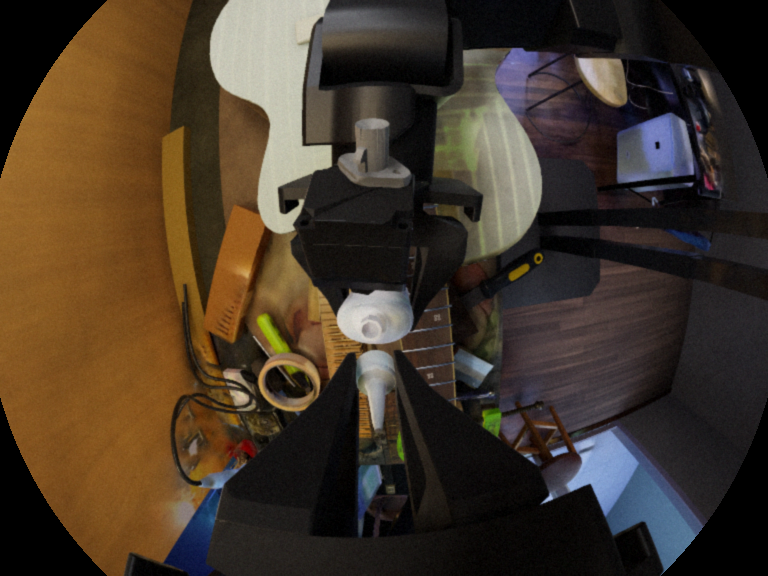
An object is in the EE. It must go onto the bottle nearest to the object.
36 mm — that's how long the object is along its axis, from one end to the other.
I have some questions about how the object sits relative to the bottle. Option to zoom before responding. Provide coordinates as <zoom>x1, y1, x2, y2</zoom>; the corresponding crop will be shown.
<zoom>290, 280, 470, 460</zoom>
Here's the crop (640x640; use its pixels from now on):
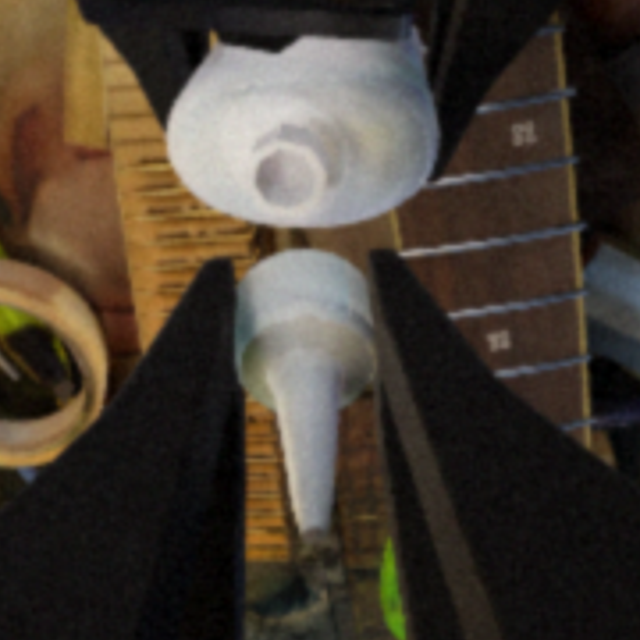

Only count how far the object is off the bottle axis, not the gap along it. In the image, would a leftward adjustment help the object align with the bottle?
Yes

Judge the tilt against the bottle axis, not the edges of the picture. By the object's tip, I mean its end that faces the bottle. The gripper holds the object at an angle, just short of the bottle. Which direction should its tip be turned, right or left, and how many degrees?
Right, 7 degrees

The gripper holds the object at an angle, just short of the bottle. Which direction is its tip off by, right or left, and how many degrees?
Left, 7 degrees

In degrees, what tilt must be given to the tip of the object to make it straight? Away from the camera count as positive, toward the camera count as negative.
+7°

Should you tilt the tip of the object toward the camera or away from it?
away

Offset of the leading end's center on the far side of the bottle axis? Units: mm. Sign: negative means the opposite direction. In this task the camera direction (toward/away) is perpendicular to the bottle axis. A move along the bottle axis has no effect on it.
3.0

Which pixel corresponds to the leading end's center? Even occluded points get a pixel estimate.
(303, 306)

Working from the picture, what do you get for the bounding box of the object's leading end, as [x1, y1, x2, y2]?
[234, 249, 372, 359]

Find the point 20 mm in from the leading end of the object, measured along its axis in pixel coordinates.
(308, 422)

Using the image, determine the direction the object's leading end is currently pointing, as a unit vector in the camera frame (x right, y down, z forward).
[-0.05, -0.35, 0.94]

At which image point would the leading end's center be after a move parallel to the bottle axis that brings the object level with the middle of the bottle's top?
(320, 206)

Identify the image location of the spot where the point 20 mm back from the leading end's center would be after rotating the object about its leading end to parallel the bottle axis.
(288, 399)
